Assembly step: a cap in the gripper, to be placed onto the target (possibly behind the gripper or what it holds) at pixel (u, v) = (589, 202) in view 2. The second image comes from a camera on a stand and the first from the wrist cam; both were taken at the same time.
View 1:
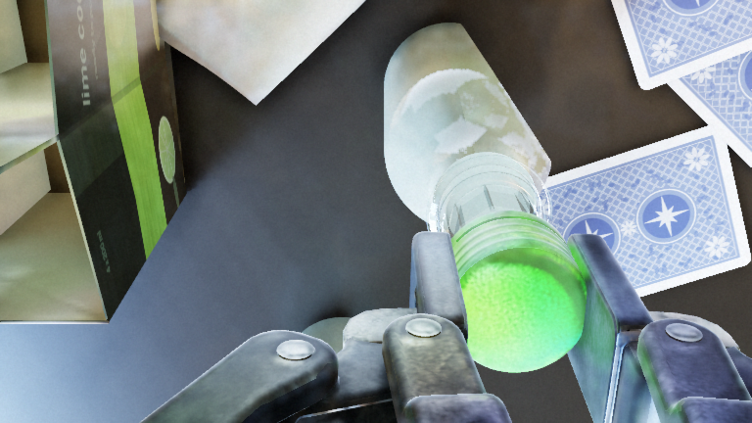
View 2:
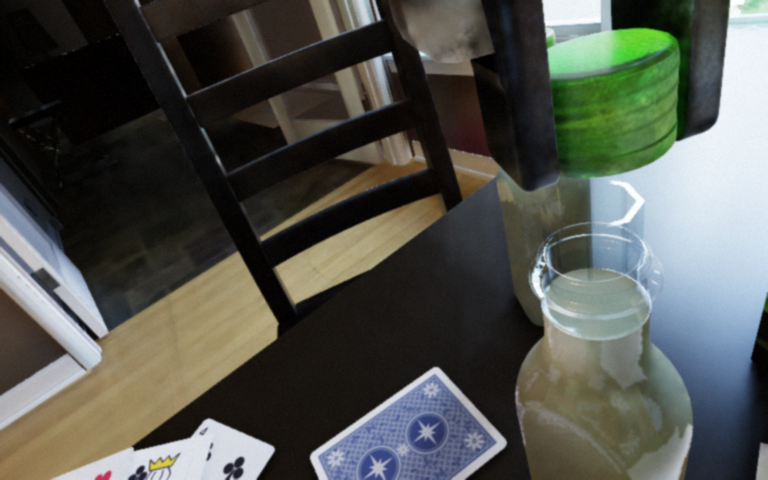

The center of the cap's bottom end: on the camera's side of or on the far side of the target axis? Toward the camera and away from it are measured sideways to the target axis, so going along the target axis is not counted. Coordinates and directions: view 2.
Camera's side
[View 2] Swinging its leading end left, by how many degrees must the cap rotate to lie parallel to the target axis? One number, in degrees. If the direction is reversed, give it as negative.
+1
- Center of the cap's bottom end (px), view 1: [505, 271]
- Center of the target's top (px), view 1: [500, 250]
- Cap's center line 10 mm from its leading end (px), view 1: [513, 294]
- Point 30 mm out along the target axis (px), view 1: [521, 316]
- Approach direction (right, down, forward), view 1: [0.01, -0.35, 0.94]
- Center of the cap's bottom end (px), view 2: [597, 144]
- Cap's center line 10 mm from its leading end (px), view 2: [595, 95]
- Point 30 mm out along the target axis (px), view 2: [584, 64]
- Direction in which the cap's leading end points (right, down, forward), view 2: [0.30, 0.78, 0.54]
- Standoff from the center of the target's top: 15 mm
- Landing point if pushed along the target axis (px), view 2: [598, 205]
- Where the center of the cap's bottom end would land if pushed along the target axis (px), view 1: [496, 242]
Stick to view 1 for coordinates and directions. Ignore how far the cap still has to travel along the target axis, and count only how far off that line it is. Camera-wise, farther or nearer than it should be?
Nearer
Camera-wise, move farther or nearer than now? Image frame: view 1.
Farther
